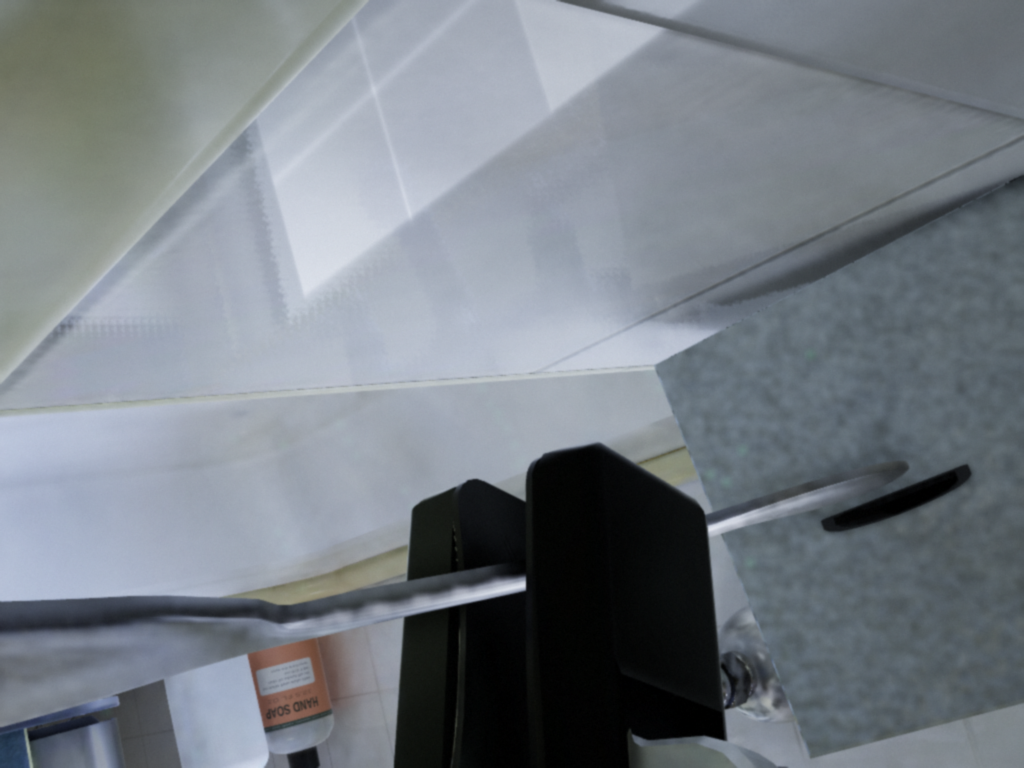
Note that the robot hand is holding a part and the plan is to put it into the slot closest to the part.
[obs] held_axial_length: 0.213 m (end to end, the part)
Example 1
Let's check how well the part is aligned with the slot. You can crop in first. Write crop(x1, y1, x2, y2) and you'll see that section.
crop(664, 340, 1024, 700)
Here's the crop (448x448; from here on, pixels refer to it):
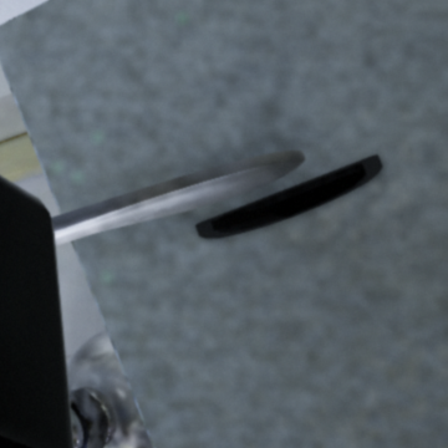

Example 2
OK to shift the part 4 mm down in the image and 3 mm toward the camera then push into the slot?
Yes. It's already straight, so go ahead.
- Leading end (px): (257, 182)
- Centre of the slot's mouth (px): (288, 203)
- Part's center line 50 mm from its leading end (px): (103, 206)
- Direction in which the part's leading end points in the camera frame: [0.59, 0.02, 0.81]
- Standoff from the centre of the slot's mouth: 2 mm
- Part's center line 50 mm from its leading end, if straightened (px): (107, 213)
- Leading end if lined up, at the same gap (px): (284, 204)
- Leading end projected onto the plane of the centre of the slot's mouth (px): (261, 181)
